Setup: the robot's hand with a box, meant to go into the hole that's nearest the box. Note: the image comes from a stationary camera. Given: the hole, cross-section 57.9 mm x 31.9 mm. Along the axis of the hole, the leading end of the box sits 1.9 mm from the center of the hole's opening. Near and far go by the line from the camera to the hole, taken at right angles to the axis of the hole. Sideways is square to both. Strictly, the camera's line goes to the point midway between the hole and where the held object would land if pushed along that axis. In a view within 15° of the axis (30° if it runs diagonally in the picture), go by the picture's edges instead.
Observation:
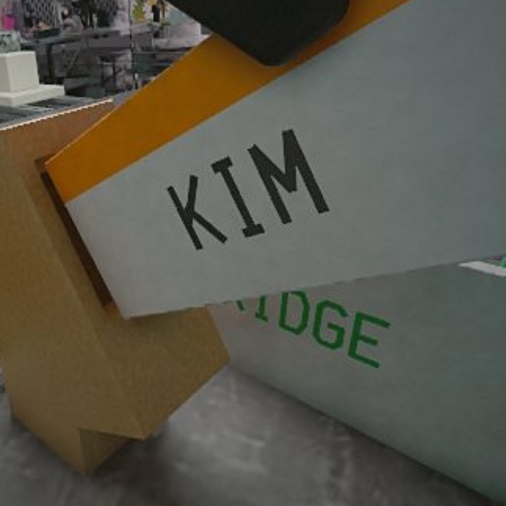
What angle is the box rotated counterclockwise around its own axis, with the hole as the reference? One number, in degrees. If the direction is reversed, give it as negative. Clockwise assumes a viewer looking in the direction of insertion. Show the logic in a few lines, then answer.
Across its leading end, its midline runs from (77, 151) to (152, 298)
Matched to the hole, that would run from (79, 150) to (149, 300)
So it's rolled about 2° counterclockwise
=> 2
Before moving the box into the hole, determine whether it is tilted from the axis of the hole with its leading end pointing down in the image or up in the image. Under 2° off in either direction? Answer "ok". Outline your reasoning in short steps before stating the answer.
Leading end at (115, 226)
50 mm back along its center line: (230, 175)
If it were straight, that would be at (228, 176)
The difference has a component of 0.6 px up in the image
At about 3.95 px/mm, that's 0.6 / 3.95 = 0.2 mm
Its tail end leans asin(0.2 / 50) = 0° that way
=> ok
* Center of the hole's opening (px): (107, 225)
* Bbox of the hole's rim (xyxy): [32, 136, 172, 323]
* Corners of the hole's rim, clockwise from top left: (32, 159), (104, 136), (172, 282), (110, 323)
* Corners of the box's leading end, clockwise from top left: (42, 164), (107, 139), (177, 279), (123, 320)
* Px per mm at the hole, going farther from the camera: 2.3
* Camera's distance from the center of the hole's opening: 16.0 cm
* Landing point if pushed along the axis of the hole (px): (111, 227)
